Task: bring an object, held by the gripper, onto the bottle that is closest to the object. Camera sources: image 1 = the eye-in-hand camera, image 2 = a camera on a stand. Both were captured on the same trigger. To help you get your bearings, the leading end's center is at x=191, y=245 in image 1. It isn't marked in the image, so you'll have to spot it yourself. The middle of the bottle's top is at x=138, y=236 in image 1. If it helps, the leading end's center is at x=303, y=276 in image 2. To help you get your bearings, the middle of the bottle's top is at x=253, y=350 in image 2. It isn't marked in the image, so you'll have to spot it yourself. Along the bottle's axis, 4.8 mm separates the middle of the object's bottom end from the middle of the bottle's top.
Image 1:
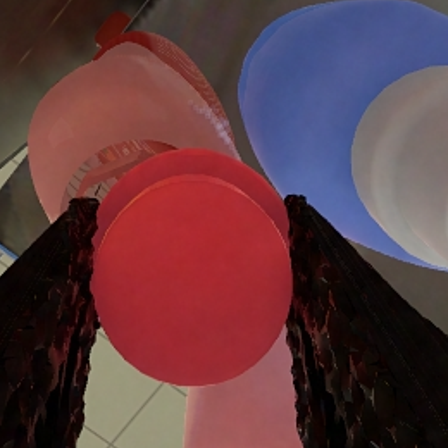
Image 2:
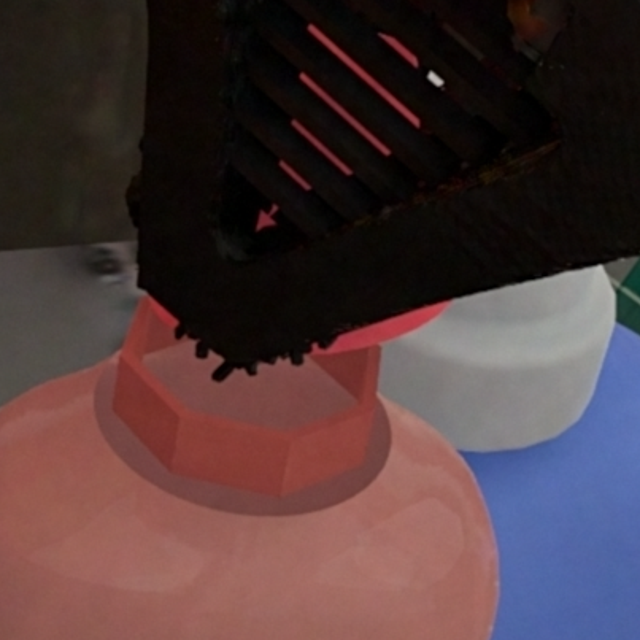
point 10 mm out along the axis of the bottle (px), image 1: x=133, y=259

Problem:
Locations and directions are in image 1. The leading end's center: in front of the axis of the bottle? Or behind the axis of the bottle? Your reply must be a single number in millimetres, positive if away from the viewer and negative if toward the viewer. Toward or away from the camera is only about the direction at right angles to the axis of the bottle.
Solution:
-1.0

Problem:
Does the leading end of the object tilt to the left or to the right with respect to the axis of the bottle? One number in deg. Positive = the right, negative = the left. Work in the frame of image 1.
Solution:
1.7

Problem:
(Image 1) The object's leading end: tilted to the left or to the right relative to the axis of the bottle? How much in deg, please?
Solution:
right, 1.7 deg

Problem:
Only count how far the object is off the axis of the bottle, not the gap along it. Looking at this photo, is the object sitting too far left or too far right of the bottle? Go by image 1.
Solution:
It's sitting too far right.

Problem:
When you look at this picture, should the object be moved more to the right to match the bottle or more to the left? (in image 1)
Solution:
left
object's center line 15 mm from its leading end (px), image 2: x=295, y=158
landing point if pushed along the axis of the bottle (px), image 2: x=296, y=310

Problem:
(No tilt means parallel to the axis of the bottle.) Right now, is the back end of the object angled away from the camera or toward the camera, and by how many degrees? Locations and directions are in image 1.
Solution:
Toward the camera, 13.8 degrees

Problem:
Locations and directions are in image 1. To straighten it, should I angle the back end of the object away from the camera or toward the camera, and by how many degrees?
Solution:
Away from the camera, 13.8 degrees
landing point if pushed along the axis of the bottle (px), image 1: x=191, y=235
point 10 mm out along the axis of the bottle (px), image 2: x=266, y=277
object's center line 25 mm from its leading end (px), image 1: x=192, y=279

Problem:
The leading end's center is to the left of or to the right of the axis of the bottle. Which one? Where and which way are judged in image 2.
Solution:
right
